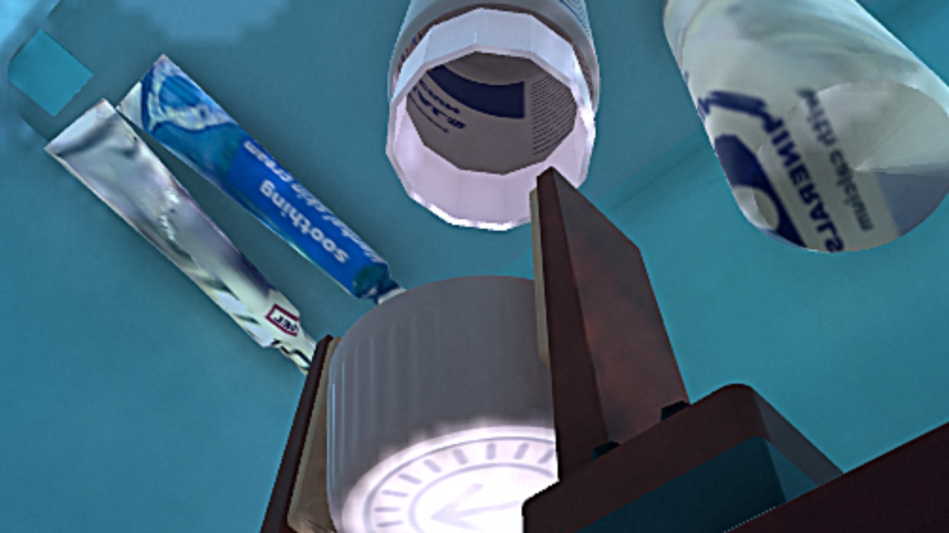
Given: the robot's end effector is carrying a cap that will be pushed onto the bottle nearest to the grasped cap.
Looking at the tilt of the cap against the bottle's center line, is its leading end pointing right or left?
left
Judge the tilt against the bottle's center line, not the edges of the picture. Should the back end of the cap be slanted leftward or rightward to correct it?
It should be slanted leftward.
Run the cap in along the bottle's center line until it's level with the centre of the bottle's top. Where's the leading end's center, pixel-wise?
(481, 237)
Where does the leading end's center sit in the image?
(471, 370)
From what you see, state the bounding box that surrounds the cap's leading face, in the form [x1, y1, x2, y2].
[328, 273, 610, 450]
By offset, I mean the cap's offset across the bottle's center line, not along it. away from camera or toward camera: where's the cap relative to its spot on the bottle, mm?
away from camera, 22.4 mm
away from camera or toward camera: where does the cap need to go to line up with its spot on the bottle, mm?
toward camera, 22.4 mm
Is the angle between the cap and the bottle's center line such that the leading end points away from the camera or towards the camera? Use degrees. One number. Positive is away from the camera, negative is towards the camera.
-11
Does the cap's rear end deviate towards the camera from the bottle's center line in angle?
no
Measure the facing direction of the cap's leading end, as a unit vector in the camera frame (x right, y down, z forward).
[-0.09, -0.61, 0.78]
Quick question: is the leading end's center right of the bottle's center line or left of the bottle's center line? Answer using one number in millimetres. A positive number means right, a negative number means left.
-0.3
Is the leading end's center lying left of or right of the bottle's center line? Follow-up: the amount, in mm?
left, 0.3 mm
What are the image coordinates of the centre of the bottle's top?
(489, 141)
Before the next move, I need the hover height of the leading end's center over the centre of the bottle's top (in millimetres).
39.0 mm
